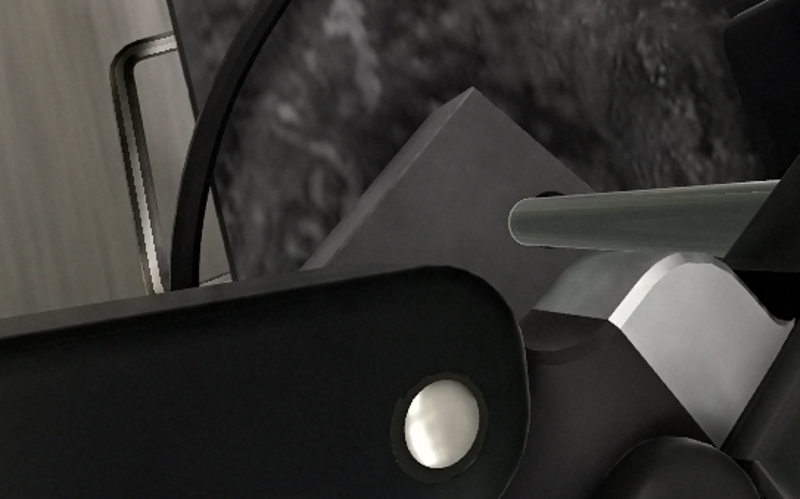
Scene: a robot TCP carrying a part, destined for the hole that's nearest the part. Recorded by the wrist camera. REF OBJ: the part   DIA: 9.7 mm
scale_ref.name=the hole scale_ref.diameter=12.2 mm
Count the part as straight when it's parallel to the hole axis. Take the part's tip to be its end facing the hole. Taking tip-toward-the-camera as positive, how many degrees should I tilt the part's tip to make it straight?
-4 degrees

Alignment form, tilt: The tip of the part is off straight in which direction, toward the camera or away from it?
The tip is off straight by 4° toward the camera.

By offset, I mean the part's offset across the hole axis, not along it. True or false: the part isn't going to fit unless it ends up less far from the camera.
False

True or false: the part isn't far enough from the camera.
True
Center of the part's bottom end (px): (529, 221)
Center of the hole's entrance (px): (551, 219)
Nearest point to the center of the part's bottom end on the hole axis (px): (554, 219)
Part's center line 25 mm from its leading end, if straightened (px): (565, 221)
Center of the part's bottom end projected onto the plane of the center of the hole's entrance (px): (526, 221)
